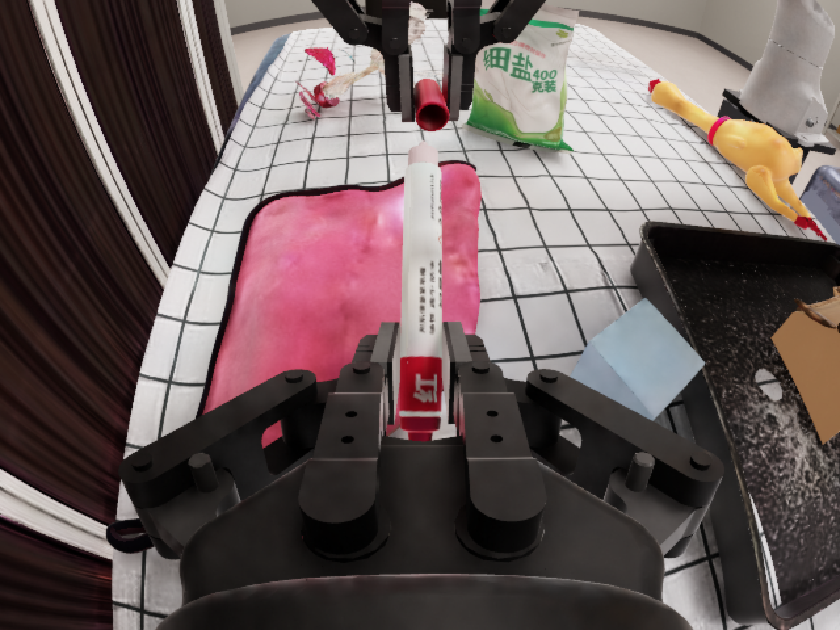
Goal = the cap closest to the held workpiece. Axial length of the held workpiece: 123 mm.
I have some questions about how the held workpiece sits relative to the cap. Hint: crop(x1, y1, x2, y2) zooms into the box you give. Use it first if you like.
crop(330, 40, 520, 230)
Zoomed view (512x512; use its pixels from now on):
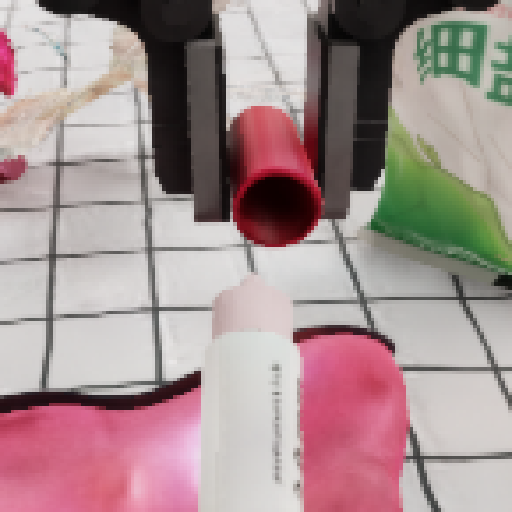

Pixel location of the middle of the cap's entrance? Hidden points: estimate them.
[277, 209]

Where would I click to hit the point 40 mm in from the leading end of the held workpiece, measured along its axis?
[250, 498]

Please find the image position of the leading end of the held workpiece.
[252, 275]

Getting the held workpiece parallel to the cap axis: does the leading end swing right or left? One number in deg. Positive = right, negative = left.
-7.7

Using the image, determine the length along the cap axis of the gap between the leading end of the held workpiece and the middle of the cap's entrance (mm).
25.1 mm

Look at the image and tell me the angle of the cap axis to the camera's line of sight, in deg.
26.6°

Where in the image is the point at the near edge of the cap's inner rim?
[271, 175]

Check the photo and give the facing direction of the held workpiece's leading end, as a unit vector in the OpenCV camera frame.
[0.01, -0.98, 0.22]

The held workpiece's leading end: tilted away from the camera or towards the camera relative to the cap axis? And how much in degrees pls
Towards, 24.3°

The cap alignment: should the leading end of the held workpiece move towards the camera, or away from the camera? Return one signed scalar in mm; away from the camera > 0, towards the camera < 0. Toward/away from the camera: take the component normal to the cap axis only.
+1.3

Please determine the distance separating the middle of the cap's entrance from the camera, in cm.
21.3 cm

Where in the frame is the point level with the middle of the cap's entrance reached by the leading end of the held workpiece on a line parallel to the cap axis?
[242, 208]

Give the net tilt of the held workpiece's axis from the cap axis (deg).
25.4°
